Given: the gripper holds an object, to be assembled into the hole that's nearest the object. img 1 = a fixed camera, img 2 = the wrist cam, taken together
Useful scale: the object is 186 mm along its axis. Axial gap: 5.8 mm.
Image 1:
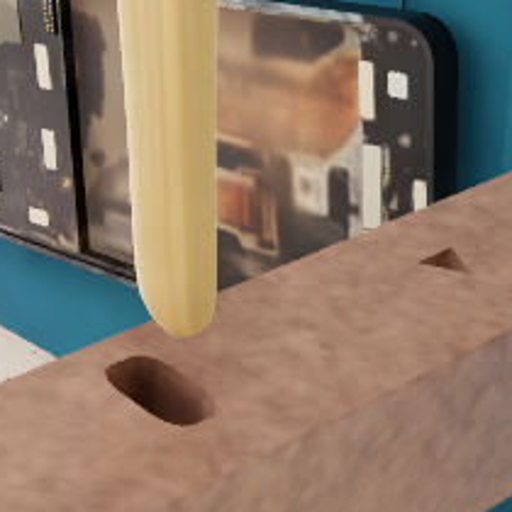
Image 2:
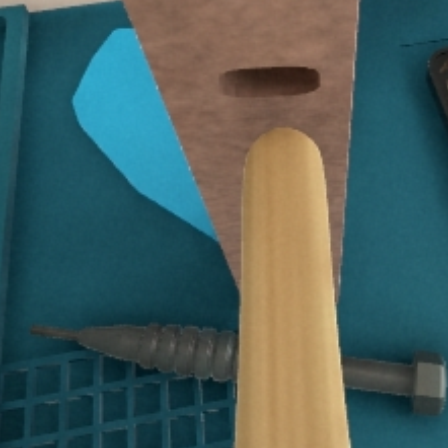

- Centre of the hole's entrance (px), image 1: x=161, y=389
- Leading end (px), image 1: x=176, y=329
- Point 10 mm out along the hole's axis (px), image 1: x=168, y=311
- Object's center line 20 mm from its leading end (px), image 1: x=171, y=171
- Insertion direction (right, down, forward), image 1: [-0.03, 0.88, 0.48]
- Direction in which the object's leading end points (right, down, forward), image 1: [0.08, 0.83, 0.55]
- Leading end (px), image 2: x=282, y=132
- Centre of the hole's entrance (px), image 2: x=268, y=82
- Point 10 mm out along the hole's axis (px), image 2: x=269, y=153
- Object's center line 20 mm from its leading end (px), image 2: x=287, y=285
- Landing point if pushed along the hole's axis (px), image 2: x=281, y=93
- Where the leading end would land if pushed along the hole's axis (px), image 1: x=172, y=373

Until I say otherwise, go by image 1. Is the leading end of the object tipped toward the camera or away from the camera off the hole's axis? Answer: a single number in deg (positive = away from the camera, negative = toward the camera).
5

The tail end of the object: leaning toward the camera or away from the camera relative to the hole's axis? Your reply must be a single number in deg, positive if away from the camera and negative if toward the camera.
-5

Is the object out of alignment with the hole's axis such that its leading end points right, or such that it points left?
Right

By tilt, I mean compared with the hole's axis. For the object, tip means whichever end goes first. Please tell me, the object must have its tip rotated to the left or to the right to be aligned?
To the left.

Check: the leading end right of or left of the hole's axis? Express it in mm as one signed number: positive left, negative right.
-1

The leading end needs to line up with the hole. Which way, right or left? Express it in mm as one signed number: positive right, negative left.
-1
